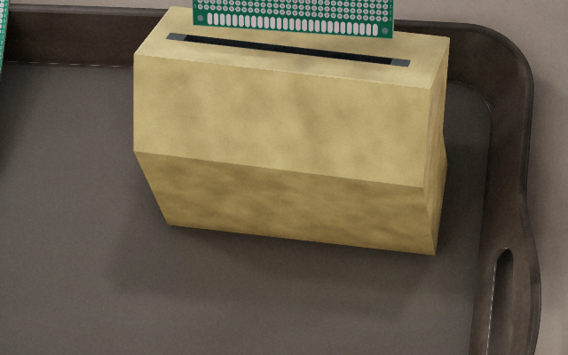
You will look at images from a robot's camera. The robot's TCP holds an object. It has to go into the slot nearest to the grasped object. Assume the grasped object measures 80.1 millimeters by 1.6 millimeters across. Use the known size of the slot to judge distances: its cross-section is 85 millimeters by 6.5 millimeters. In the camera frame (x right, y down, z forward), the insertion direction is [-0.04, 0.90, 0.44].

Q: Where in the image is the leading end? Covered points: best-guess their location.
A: (292, 31)

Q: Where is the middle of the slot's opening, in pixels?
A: (287, 49)

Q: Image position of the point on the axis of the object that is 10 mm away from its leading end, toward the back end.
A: (292, 7)

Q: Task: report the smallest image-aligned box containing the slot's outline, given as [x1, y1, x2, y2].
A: [182, 34, 392, 64]

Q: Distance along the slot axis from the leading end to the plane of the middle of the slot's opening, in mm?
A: 13.5 mm

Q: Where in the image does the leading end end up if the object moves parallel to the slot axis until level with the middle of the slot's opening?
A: (290, 63)

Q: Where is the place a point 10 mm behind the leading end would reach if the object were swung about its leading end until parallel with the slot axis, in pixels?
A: (293, 7)

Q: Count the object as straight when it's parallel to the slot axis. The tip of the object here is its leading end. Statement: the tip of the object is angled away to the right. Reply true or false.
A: true

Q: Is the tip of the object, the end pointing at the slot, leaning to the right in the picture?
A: Yes

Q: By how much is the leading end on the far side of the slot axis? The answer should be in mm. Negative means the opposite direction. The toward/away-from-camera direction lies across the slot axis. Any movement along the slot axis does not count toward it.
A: -14.7

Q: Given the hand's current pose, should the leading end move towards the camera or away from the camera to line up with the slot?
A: Away

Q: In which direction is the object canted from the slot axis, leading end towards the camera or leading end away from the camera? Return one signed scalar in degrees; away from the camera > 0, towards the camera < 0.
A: -2

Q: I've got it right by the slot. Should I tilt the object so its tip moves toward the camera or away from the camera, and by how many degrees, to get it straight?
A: Tip away from the camera, 2°

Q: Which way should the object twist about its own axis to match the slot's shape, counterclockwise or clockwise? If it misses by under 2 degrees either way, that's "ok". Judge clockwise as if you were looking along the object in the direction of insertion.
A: ok
